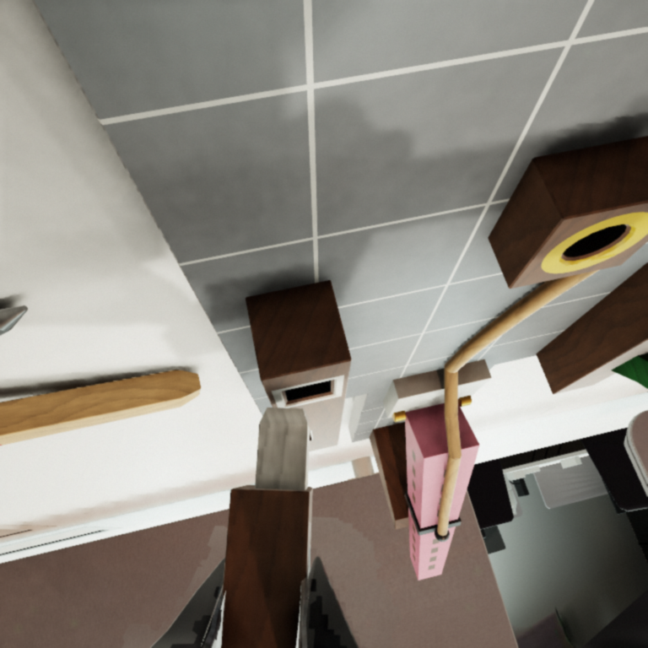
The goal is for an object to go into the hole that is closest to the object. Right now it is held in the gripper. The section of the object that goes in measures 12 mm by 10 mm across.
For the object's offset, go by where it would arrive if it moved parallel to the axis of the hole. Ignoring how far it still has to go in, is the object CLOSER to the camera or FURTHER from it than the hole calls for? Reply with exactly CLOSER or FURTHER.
CLOSER

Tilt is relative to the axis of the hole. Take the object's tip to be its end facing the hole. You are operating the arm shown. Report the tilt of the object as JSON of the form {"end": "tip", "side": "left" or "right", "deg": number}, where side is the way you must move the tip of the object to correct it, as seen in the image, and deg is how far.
{"end": "tip", "side": "left", "deg": 15}

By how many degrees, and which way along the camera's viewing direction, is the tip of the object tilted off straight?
7° toward the camera

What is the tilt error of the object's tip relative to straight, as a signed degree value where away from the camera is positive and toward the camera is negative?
-7°

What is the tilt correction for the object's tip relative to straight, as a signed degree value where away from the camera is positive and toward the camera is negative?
+7°

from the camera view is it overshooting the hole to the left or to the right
to the left

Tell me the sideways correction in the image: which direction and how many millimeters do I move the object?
Right, 6 mm

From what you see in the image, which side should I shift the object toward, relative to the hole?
The right
